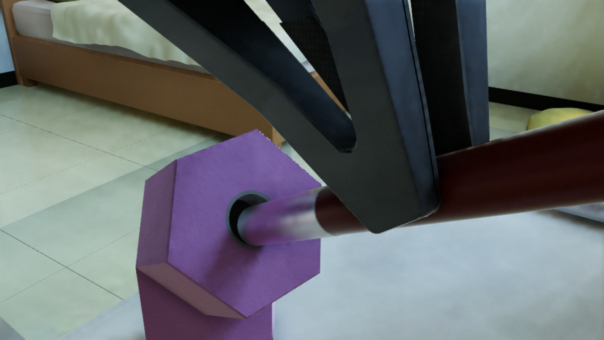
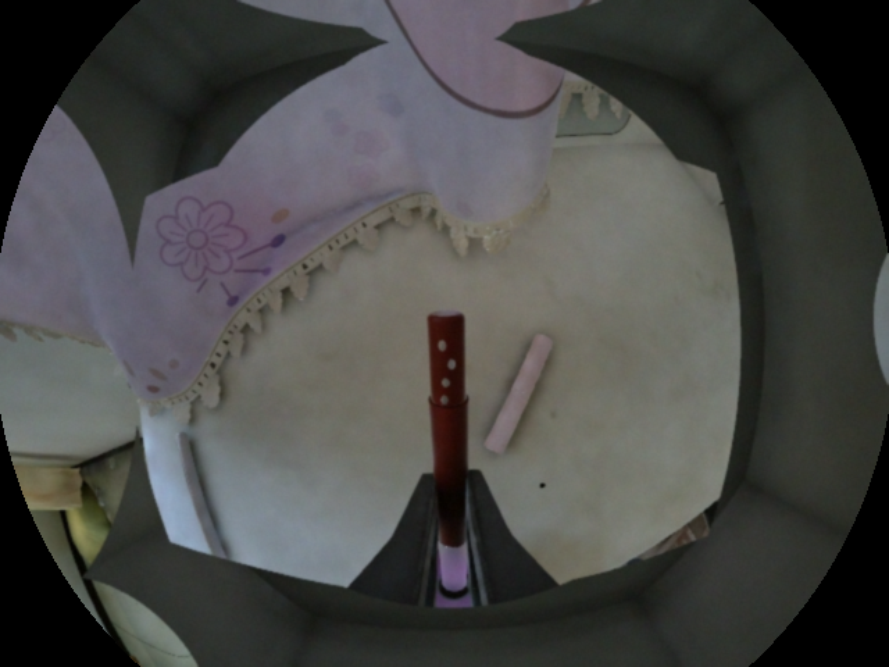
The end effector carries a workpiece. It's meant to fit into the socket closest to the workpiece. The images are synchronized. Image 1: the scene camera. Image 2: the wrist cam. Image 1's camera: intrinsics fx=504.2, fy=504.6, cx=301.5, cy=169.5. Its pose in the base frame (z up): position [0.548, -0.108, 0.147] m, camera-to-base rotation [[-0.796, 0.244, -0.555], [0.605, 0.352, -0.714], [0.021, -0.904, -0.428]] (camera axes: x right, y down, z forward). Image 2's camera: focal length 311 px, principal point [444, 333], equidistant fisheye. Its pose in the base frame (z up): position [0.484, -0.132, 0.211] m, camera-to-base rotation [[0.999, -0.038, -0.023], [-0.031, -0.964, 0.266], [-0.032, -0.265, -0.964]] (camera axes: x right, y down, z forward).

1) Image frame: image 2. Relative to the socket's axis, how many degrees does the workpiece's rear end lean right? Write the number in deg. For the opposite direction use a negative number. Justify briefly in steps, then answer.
Leading end at [454, 582]
50 mm back along its center line: [452, 523]
If it were straight, that would be at [451, 525]
The difference has a component of 1.3 px right
At about 2.71 px/mm, that's 1.3 / 2.71 = 0.5 mm
Its rear end leans asin(0.5 / 50) = 1° that way, so its leading end points left
Final answer: 1
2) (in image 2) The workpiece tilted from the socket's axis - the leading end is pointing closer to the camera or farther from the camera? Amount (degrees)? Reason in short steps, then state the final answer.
If it were straight, the workpiece would be seen about 27° from end-on
It's seen about 28° from end-on
Its rear end leans 28 - 27 = 1° farther from the camera, so its leading end points closer to the camera
Final answer: closer, 1°
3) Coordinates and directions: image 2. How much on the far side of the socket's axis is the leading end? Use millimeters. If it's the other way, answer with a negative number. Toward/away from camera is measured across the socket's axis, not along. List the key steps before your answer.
Image 2: leading end at [454, 582], socket at [454, 585]
Image 1: leading end at [254, 225], socket at [252, 219]
Let g be the gap along the axis, d the offset away from image 2's camera, and s the offset to the right in image 2
s ≈ 0.2 mm
In image 2 it looks 1.9 mm out along the axis: 0.44 g + 0.9 d = 1.9
In image 1 it looks 2.0 mm across the axis (down is positive): 0.99 d + 0.1 s = 2.0
Solving: g = 0.2 mm, d = 2.0 mm
Final answer: 2.0
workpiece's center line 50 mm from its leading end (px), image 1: [360, 205]
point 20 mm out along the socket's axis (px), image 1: [286, 210]
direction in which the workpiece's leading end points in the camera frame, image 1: [-0.52, 0.18, 0.84]
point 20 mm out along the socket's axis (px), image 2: [453, 567]
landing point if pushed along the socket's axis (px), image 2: [454, 582]
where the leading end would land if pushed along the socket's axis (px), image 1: [254, 226]
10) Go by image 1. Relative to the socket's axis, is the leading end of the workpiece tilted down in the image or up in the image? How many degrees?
up, 1°
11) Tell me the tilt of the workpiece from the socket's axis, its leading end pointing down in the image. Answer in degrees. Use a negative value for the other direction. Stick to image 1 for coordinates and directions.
-1
